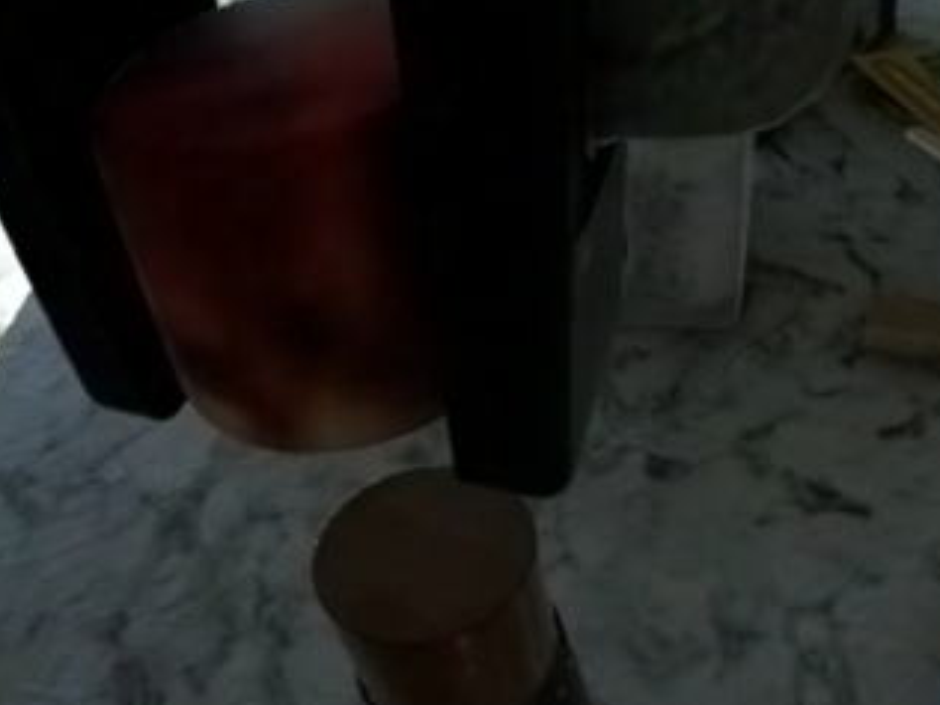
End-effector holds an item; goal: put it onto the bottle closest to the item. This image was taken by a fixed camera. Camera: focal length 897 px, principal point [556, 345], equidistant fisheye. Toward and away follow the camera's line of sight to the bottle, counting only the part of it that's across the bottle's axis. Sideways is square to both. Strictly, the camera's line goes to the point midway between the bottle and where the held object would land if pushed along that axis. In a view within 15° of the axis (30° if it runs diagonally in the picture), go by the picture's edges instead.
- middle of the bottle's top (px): [421, 547]
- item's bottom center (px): [347, 315]
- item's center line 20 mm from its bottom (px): [283, 63]
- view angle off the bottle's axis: 42°
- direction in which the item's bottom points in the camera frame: [0.05, 0.72, 0.69]
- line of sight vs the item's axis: 50°
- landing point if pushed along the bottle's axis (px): [424, 549]
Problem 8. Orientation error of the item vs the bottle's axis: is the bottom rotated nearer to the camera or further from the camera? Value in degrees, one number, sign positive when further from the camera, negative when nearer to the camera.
7
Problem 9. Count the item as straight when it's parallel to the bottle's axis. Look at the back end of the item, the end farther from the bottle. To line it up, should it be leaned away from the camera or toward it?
Away
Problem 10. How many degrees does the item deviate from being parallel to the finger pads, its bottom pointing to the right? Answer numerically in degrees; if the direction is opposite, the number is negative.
1
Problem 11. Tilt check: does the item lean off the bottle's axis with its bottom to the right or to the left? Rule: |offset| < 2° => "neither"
neither
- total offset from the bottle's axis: 0.5 mm
